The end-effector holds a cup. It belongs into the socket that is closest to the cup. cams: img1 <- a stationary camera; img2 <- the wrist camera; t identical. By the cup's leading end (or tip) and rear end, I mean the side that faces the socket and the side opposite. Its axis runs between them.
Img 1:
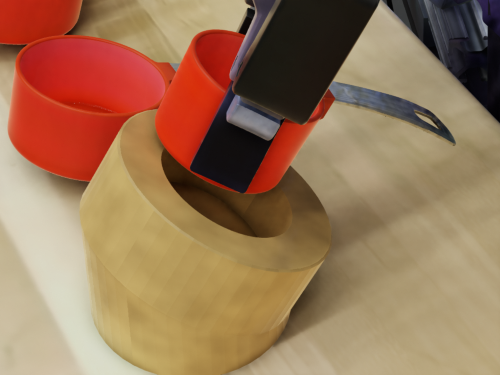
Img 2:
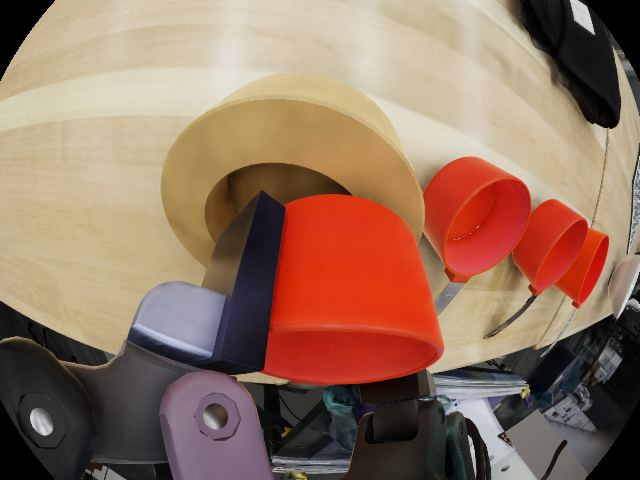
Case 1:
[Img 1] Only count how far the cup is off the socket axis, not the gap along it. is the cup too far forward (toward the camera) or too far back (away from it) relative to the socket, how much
too far back, 13 mm

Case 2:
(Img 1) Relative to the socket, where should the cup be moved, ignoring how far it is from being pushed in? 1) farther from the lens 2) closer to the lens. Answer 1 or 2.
2

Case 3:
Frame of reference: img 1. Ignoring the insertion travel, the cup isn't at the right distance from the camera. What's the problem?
It's too far from the camera.

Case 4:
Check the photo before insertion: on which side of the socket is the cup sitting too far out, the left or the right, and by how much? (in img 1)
The left, 10 mm

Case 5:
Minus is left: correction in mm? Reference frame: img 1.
10 mm

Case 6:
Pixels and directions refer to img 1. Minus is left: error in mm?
-10 mm
